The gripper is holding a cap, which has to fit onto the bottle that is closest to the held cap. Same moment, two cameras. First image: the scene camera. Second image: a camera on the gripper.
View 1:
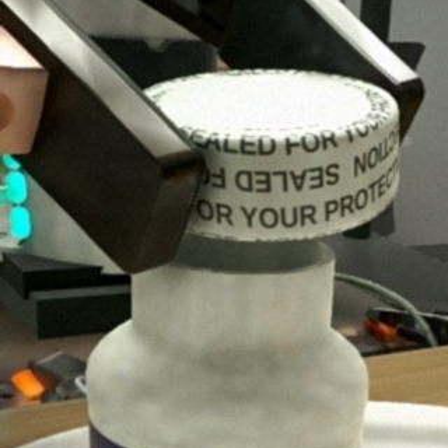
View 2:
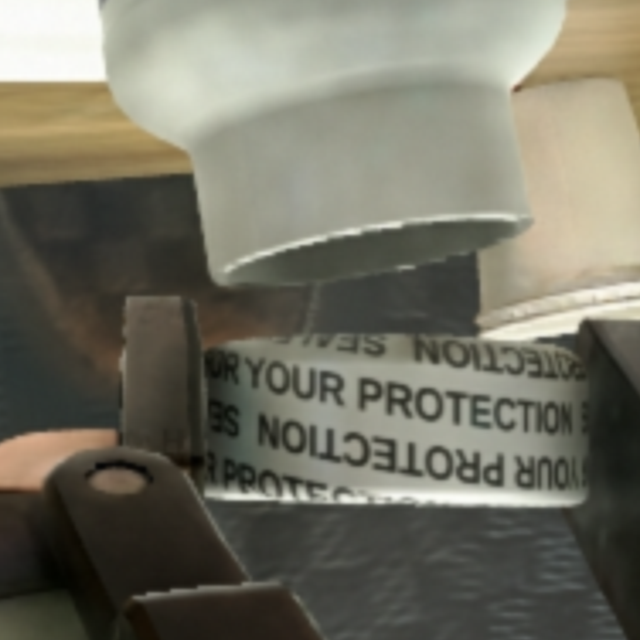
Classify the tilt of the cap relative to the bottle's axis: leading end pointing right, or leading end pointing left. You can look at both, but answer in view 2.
right
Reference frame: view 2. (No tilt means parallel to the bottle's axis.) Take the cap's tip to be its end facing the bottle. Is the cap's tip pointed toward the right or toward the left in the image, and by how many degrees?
Toward the right, 10°
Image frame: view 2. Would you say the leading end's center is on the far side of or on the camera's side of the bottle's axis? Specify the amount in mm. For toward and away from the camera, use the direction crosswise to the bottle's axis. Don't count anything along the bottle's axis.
6.4 mm to the far side
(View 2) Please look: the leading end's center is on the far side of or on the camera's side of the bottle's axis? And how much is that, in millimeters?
6.4 mm to the far side
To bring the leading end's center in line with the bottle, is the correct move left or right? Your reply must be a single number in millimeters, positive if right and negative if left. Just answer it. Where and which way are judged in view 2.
0.2
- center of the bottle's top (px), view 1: (235, 246)
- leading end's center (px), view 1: (270, 197)
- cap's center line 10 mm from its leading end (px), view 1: (267, 134)
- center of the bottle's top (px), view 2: (370, 254)
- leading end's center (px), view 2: (385, 350)
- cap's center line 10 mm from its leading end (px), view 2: (385, 448)
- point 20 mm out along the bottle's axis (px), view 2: (405, 454)
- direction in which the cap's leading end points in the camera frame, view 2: [0.02, -0.99, 0.12]
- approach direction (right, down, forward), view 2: [-0.15, -0.98, 0.15]
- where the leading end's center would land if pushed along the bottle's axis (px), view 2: (370, 263)
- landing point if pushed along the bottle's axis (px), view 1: (268, 254)
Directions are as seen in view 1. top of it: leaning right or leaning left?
left
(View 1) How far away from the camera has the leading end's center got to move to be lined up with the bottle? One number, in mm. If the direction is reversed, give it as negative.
3.8
